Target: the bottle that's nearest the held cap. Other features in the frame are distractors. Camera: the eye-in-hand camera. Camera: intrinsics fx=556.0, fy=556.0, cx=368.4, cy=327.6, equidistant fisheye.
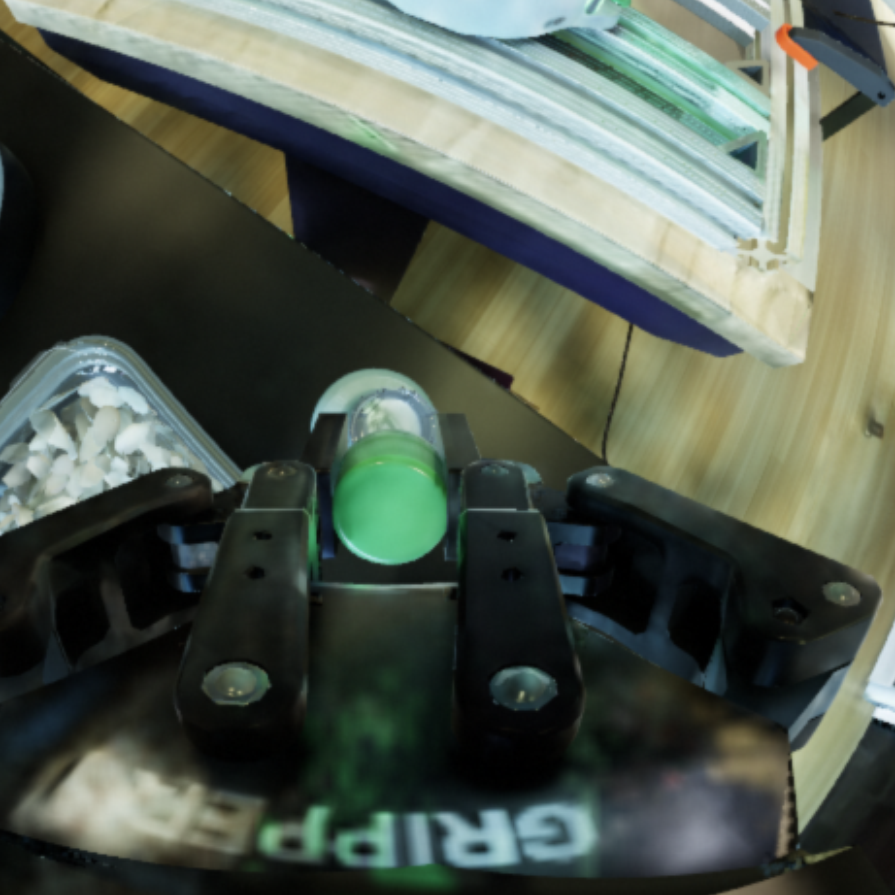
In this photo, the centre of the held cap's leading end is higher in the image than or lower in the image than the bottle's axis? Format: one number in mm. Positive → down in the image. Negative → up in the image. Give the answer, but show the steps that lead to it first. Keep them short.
Leading end at (391, 480), bottle at (401, 428)
Gap along the axis ≈ 7.4 mm
Pushed straight on, it lands at (387, 477)
Its miss has a component of 49.5 px down in the image
Scale that way ≈ 3.98 px/mm
Offset = 49.5 / 3.98 = 12.4 mm
Final answer: 12.4
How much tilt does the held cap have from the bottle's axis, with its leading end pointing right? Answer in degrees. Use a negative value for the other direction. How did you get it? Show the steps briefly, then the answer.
Leading end at (391, 480)
20 mm back along its center line: (390, 513)
If it were straight, that would be at (403, 486)
The difference has a component of 12.8 px left
At about 4.95 px/mm, that's 12.8 / 4.95 = 2.6 mm
Its rear end leans asin(2.6 / 20) = 7° that way, so its leading end points right
Final answer: 7
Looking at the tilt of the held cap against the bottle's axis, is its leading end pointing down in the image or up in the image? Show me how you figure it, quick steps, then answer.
Leading end at (391, 480)
20 mm back along its center line: (390, 513)
If it were straight, that would be at (403, 486)
The difference has a component of 27.1 px down in the image
At about 4.89 px/mm, that's 27.1 / 4.89 = 5.5 mm
Its rear end leans asin(5.5 / 20) = 16° that way, so its leading end points up in the image
Final answer: up
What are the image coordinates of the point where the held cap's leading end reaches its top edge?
(391, 427)
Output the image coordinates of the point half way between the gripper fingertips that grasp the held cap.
(392, 450)
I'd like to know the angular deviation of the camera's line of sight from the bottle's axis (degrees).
8
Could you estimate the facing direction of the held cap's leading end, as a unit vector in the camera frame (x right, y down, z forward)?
[0.05, -0.08, 1.00]
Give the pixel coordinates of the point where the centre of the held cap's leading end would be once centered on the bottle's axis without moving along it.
(405, 427)
